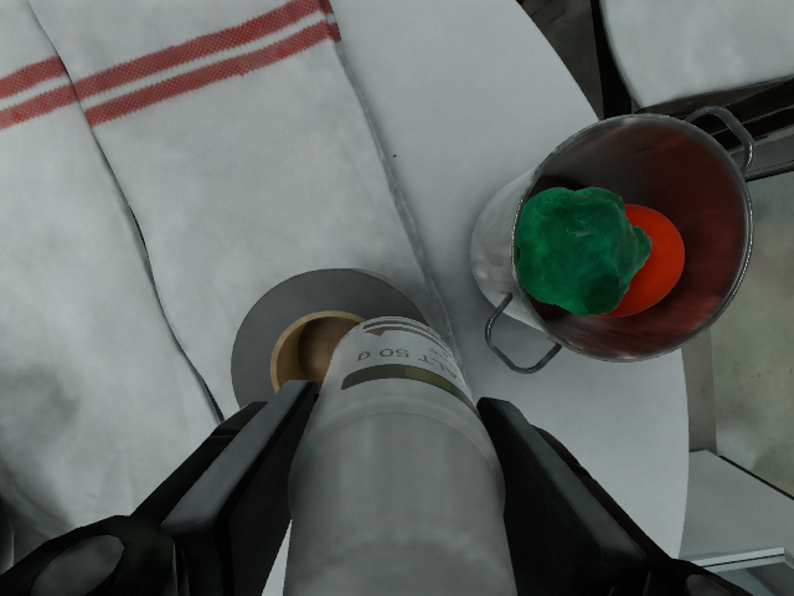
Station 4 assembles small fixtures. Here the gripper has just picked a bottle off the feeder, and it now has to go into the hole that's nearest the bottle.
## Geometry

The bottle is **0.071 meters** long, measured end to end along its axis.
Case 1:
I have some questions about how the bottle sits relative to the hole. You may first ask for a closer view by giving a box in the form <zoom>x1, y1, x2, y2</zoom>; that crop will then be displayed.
<zoom>210, 206, 600, 596</zoom>
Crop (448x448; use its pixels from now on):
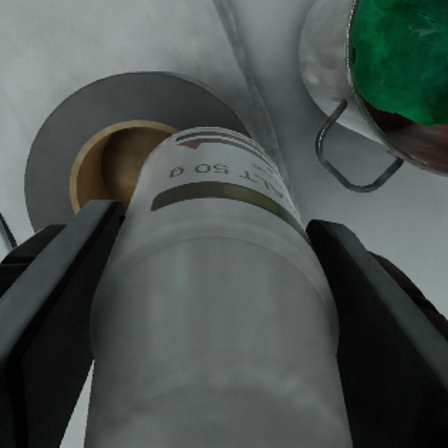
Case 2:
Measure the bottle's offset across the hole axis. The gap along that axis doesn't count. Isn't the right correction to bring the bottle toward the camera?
No
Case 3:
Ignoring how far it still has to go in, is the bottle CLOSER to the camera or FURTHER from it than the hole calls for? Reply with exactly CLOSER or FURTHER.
CLOSER
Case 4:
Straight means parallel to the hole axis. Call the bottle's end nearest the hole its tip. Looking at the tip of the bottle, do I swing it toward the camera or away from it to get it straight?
Away
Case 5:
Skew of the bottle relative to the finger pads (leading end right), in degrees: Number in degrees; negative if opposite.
0
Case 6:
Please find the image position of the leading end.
(211, 197)
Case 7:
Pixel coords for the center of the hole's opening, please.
(144, 192)
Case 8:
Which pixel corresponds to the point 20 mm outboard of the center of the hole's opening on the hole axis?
(132, 216)
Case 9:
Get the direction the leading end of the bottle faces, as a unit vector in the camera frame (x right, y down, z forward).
[-0.02, -0.16, 0.99]
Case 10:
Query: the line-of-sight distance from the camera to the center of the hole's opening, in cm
12.9 cm
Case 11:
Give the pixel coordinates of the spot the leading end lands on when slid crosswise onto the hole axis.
(131, 217)
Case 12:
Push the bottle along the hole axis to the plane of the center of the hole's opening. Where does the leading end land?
(211, 175)
